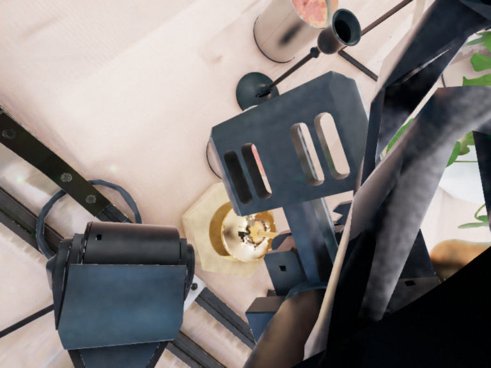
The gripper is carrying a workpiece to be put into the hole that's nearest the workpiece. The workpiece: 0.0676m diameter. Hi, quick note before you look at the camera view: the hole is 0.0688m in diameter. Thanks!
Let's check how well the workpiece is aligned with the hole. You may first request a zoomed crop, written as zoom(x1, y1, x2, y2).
zoom(170, 170, 300, 300)
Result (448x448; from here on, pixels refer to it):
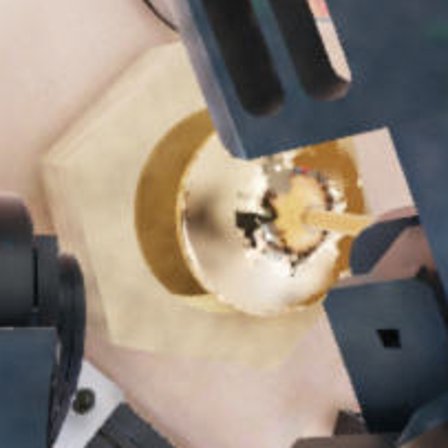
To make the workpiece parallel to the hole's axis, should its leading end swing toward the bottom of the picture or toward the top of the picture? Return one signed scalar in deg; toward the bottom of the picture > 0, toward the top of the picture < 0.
-1
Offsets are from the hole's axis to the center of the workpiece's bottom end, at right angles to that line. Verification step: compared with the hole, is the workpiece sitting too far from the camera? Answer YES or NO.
YES
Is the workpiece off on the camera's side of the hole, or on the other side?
the other side
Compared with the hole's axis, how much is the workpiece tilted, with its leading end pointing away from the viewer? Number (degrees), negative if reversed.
0
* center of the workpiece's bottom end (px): (271, 211)
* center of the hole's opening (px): (234, 207)
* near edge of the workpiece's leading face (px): (177, 191)
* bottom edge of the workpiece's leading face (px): (251, 313)
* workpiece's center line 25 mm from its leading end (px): (304, 217)
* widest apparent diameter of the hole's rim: 210 px
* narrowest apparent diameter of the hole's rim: 190 px
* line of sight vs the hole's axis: 23°
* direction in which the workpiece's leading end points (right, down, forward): [-0.41, 0.08, 0.91]
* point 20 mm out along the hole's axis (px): (259, 212)
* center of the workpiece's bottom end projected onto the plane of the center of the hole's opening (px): (270, 211)
